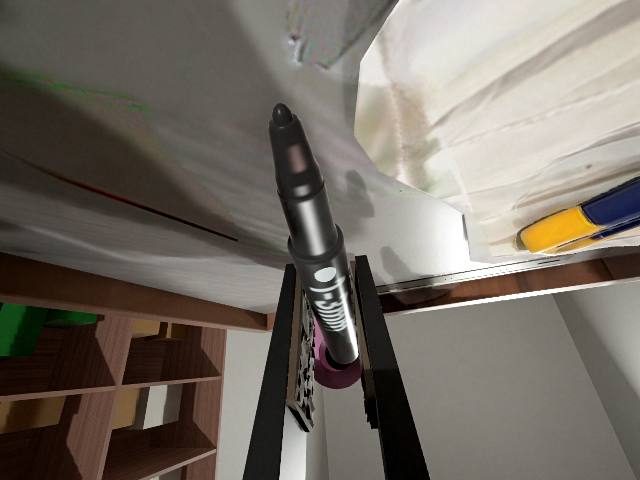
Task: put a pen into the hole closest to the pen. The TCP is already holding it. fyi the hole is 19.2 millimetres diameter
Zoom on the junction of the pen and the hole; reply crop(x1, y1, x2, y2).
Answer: crop(290, 300, 400, 410)
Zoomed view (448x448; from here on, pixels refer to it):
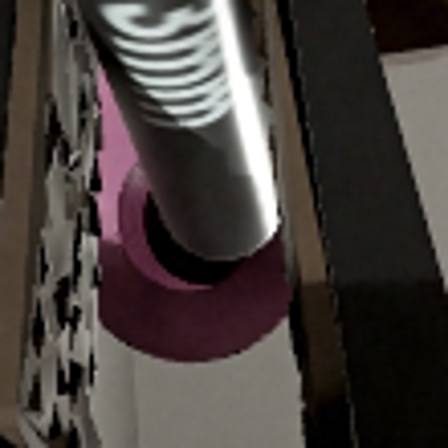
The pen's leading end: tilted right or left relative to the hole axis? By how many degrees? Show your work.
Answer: Leading end at (222, 200)
50 mm back along its center line: (172, 16)
If it were straight, that would be at (188, 173)
The difference has a component of 14.5 px left
At about 11.17 px/mm, that's 14.5 / 11.17 = 1.3 mm
Its back end leans asin(1.3 / 50) = 1° that way, so its leading end points right
Answer: right, 1 degree
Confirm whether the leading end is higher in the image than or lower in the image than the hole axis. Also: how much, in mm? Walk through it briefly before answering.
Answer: Leading end at (222, 200), hole at (185, 212)
Gap along the axis ≈ 12.6 mm
Pushed straight in, it lands at (227, 204)
Its miss has a component of 7.7 px up in the image
Scale that way ≈ 7.87 px/mm
Offset = 7.7 / 7.87 = 1.0 mm
Answer: higher, 1.0 mm
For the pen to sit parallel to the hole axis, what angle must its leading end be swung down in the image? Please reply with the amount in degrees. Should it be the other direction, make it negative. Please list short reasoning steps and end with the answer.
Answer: Leading end at (222, 200)
50 mm back along its center line: (172, 16)
If it were straight, that would be at (188, 173)
The difference has a component of 160.5 px up in the image
At about 11.63 px/mm, that's 160.5 / 11.63 = 13.8 mm
Its back end leans asin(13.8 / 50) = 16° that way, so its leading end points down in the image
Answer: -16
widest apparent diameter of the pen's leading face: 123 px
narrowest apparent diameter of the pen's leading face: 120 px
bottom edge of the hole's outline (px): (187, 290)
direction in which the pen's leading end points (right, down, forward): [0.16, 0.65, 0.74]
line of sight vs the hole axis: 5 degrees
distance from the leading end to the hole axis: 5.9 mm
